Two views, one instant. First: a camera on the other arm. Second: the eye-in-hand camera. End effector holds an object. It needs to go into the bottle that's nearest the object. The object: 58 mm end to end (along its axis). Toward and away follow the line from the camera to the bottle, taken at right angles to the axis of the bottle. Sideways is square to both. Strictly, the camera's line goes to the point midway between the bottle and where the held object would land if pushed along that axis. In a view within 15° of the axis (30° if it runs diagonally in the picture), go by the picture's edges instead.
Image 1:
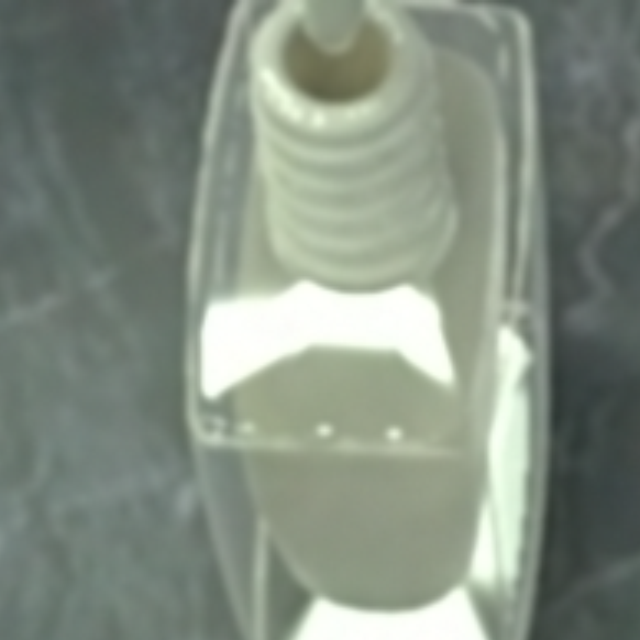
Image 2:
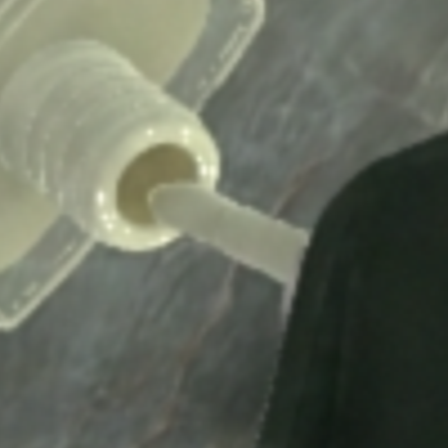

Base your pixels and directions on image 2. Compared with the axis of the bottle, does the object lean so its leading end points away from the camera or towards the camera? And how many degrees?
6 deg away
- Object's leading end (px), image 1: (337,37)
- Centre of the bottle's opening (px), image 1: (336,55)
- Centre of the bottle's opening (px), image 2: (157,186)
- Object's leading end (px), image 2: (161,195)
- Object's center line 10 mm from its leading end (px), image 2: (235,229)
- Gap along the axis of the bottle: 1 mm
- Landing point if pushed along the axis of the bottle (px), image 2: (153,189)
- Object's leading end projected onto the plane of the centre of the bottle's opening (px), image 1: (340,50)
